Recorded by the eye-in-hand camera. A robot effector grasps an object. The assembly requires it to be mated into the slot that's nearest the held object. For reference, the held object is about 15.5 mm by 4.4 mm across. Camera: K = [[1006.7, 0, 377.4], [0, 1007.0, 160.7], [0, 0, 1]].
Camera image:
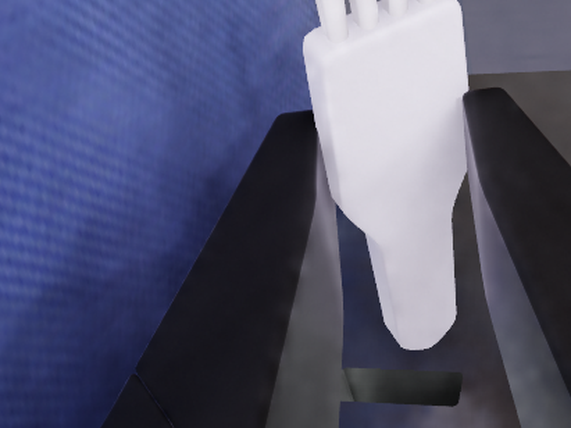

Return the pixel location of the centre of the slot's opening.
[398, 386]
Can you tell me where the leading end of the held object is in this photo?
[422, 336]
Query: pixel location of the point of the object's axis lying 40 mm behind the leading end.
[390, 94]
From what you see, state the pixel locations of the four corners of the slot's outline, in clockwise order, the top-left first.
[342, 367], [463, 372], [457, 406], [332, 400]
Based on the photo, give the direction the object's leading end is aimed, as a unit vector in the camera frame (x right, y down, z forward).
[0.11, 0.70, 0.71]
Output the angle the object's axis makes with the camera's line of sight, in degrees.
35°
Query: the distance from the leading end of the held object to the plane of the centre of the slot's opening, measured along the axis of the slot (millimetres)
8.9 mm
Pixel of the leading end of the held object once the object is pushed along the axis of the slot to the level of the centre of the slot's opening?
[434, 381]
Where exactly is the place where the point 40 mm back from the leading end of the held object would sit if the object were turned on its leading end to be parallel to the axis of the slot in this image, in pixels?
[356, 70]
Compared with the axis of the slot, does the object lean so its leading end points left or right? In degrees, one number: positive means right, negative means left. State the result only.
-4
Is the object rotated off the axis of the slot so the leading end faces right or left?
left
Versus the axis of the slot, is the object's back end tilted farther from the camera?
no
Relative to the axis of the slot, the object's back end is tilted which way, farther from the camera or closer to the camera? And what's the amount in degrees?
closer, 7°
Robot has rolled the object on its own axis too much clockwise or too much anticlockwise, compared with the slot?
anticlockwise
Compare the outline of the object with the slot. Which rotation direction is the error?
Counterclockwise
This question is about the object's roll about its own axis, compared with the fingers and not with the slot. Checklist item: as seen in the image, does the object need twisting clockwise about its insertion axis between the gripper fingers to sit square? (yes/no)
Yes
